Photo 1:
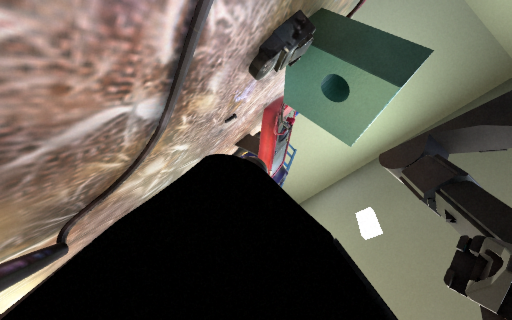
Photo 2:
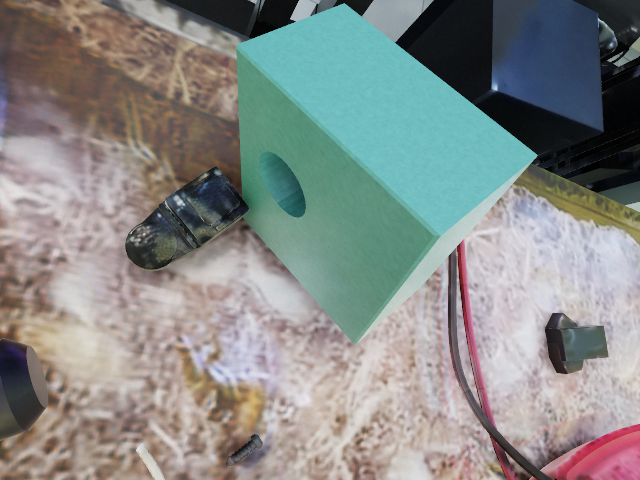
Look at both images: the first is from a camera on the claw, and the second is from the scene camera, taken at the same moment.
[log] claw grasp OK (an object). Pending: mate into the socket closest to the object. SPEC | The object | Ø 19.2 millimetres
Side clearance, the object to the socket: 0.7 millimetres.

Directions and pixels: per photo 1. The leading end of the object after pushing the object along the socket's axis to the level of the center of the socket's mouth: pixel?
(328, 96)

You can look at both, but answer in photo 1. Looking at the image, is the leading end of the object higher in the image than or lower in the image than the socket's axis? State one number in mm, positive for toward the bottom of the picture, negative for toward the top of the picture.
0.9

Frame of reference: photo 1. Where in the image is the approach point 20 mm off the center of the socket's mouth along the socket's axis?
(315, 107)

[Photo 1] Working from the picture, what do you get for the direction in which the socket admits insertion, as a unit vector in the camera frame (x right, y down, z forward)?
[0.70, -0.67, 0.23]

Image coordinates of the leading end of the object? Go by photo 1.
(258, 164)

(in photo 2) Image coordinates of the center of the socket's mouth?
(281, 185)

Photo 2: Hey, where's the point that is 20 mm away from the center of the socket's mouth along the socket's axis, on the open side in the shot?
(221, 221)

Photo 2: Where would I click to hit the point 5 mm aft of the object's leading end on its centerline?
(9, 386)

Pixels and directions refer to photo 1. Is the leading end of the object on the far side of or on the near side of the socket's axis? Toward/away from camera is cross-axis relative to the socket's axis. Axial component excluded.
Far side

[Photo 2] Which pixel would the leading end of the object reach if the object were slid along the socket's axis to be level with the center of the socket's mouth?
(299, 209)

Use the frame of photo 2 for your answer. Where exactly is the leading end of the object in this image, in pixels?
(37, 376)

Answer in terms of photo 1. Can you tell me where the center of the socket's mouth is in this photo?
(334, 88)

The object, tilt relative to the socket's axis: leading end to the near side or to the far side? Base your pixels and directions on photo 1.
Far side

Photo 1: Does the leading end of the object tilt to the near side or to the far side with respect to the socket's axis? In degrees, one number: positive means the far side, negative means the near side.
16
